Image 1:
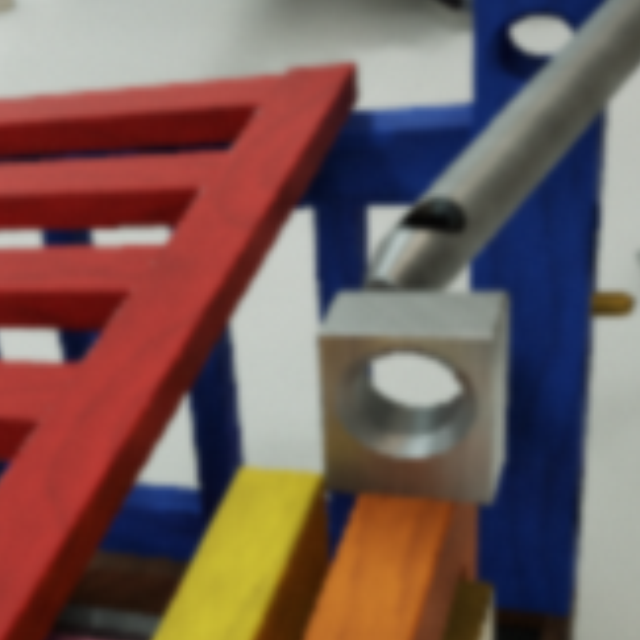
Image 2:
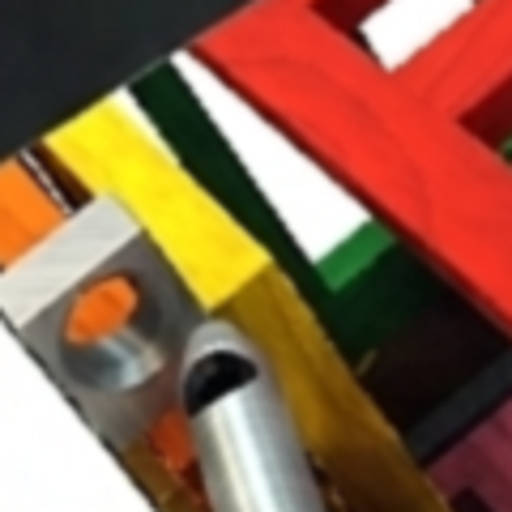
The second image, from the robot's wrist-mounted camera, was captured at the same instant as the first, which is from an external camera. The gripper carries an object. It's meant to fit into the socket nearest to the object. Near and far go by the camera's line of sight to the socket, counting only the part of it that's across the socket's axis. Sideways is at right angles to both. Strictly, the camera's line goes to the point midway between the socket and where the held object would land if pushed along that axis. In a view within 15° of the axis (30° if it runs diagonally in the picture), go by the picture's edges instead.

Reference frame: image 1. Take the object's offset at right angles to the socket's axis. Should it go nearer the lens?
Yes
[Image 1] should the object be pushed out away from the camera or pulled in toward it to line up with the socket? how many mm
pulled in toward the camera, 1 mm
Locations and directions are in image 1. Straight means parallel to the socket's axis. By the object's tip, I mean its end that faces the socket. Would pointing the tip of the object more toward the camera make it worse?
No
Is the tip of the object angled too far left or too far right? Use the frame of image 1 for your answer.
Too far left
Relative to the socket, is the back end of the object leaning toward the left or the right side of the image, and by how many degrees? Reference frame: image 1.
Toward the right side, 12 degrees
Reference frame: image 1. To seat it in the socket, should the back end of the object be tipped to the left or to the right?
left
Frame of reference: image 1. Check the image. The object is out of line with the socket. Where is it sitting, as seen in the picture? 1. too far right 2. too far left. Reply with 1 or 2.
2
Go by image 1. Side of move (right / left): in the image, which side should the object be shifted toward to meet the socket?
Right
